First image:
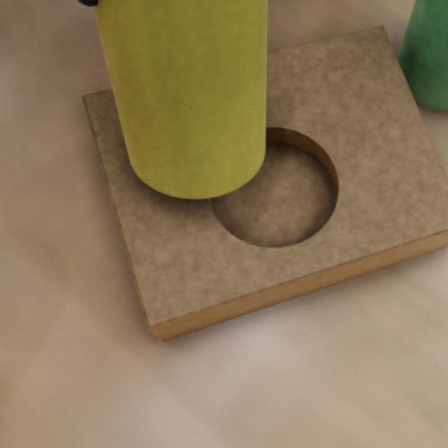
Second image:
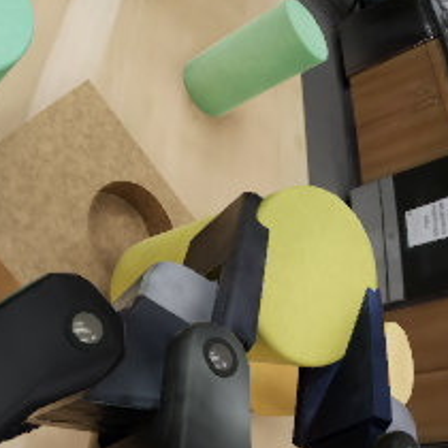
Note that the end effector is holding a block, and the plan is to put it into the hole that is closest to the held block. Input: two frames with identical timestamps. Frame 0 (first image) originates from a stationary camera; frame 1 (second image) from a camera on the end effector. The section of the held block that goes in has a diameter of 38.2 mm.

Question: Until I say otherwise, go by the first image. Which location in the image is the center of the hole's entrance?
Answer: (273, 185)

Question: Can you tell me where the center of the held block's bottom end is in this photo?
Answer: (198, 150)

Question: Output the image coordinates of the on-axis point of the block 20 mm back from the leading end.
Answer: (192, 98)

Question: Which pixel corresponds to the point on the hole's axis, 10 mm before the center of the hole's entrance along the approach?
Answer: (273, 172)

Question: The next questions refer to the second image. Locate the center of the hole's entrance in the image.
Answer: (134, 234)

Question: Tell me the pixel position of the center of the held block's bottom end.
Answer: (163, 293)

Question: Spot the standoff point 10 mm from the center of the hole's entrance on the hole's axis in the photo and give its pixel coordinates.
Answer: (153, 226)

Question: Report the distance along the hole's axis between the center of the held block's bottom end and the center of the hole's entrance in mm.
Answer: 8.2 mm

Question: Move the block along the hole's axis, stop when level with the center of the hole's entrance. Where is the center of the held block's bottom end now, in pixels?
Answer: (147, 298)

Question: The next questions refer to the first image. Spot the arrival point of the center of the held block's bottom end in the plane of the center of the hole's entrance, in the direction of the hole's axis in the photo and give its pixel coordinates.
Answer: (201, 161)

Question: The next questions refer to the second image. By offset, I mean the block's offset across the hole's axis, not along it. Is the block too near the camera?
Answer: Yes

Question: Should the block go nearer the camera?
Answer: No

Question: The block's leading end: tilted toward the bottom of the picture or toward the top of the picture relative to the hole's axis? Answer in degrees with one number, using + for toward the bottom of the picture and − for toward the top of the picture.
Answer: -2

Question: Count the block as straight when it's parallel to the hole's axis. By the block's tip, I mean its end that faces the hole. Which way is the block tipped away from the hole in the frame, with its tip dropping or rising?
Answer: rising

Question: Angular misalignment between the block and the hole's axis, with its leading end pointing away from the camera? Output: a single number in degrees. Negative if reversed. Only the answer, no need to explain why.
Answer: 18

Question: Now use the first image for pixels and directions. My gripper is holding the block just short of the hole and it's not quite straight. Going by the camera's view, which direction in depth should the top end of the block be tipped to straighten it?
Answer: Toward the camera

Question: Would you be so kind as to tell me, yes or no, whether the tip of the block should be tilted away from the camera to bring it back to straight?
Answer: Yes
